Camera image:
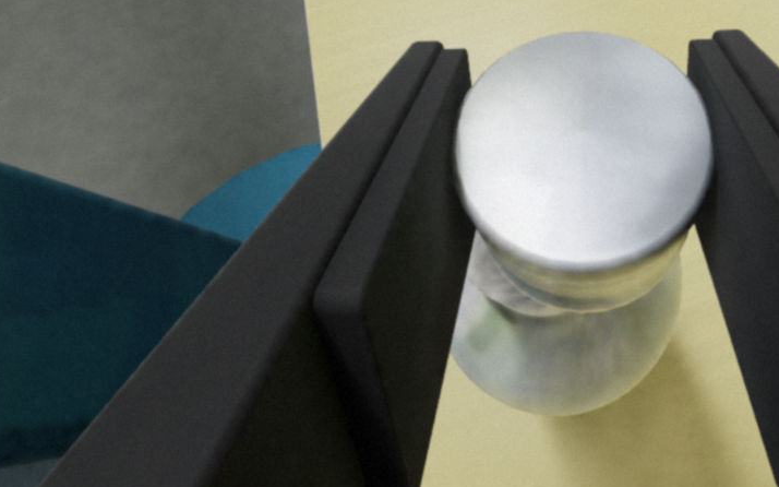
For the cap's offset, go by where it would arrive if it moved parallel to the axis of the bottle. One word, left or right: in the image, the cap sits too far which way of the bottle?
right
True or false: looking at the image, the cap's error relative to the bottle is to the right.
True
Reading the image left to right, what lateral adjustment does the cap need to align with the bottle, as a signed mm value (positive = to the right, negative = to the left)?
-9.4 mm
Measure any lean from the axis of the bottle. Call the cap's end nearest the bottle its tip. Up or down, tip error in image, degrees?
Down 6°
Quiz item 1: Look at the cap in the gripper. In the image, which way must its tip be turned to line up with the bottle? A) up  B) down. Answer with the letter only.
A
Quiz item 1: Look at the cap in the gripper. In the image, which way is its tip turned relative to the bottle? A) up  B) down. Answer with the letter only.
B
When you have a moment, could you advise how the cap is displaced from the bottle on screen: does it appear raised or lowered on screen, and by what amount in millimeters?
Lowered, 1.3 mm
